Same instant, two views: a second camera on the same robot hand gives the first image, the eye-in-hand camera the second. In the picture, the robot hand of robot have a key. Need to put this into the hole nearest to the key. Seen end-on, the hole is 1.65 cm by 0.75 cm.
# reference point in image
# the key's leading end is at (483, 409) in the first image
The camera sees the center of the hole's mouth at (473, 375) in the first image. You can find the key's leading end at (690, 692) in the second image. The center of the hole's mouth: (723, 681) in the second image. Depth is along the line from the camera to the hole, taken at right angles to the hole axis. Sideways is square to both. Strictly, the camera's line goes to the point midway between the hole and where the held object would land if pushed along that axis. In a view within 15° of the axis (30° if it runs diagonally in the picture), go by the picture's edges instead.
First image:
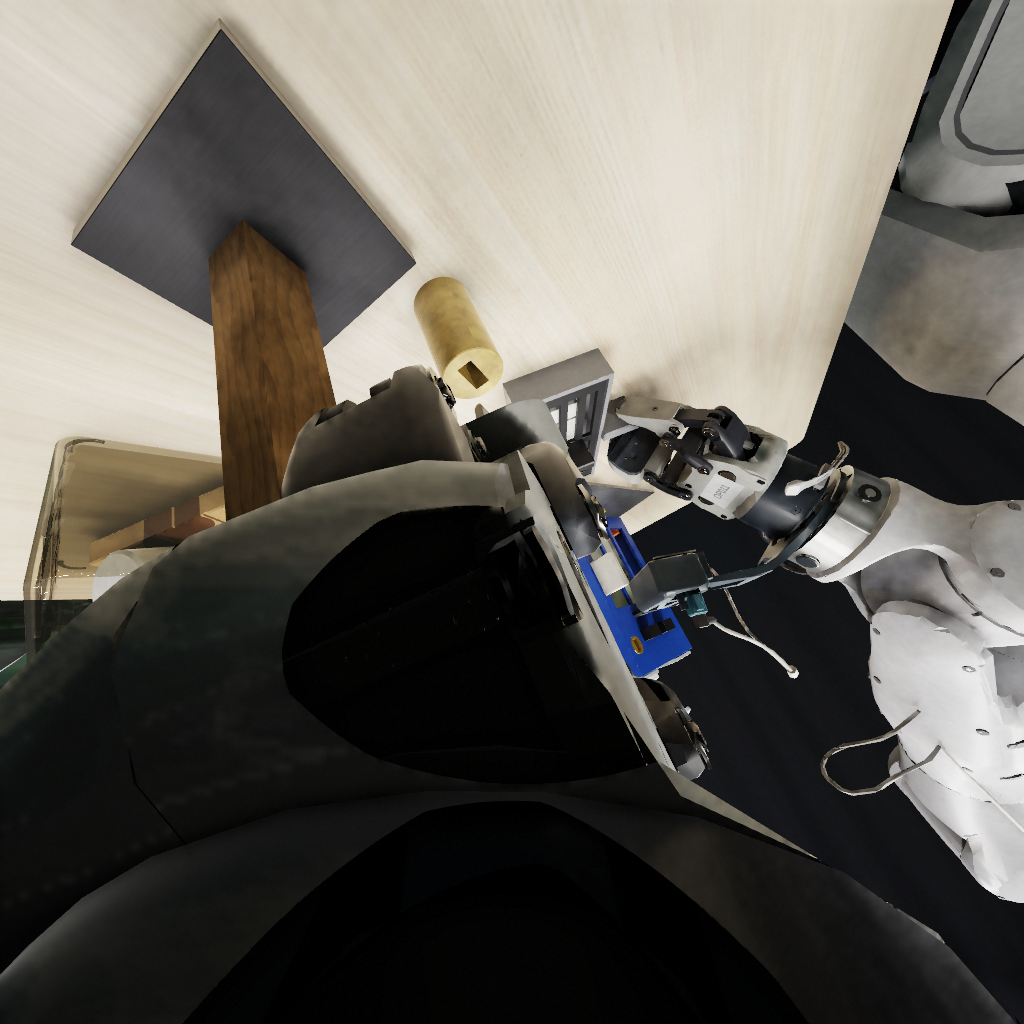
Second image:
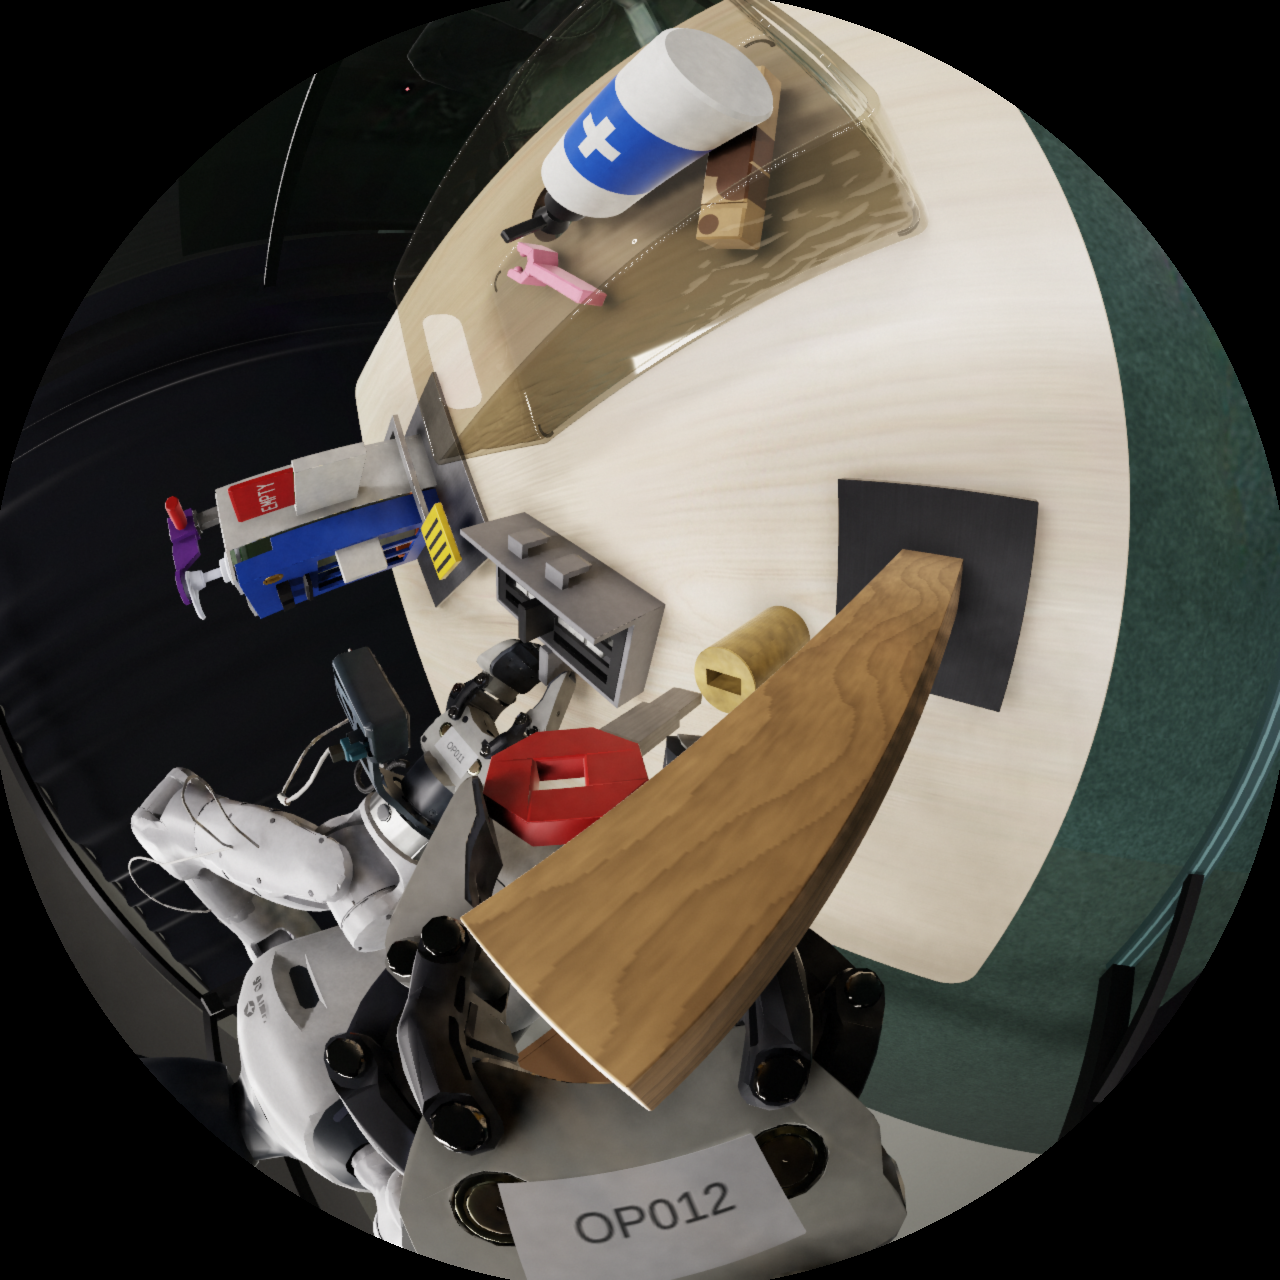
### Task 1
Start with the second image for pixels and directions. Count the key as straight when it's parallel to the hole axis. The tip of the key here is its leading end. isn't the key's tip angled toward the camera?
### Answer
no
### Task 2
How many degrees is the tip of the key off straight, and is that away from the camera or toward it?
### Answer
10°, away from the camera
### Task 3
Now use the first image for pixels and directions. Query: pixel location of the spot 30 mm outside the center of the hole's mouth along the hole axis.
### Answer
(496, 425)
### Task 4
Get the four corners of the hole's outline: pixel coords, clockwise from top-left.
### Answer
(457, 370), (470, 360), (489, 380), (476, 389)
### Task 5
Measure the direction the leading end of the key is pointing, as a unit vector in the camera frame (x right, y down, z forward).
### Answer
[-0.20, -0.86, 0.47]
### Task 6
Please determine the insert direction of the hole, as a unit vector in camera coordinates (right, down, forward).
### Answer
[-0.36, -0.85, 0.40]
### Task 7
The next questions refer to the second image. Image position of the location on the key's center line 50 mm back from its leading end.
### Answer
(601, 755)
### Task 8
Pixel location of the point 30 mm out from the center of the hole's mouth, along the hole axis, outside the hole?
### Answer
(675, 718)
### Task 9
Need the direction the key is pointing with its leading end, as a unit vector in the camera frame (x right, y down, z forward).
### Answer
[0.59, -0.28, 0.76]
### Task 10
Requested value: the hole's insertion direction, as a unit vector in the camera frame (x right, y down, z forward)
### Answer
[0.68, -0.37, 0.63]
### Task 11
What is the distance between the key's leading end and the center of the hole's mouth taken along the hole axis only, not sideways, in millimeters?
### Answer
17.0 mm
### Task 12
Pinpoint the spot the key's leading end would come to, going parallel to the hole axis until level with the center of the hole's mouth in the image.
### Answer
(717, 673)
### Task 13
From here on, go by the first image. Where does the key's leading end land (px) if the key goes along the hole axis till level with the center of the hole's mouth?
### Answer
(472, 382)
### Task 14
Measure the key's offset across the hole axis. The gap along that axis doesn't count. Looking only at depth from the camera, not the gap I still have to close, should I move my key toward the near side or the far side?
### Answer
Toward the near side.
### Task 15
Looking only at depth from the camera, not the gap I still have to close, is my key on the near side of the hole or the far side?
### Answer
It's on the far side.
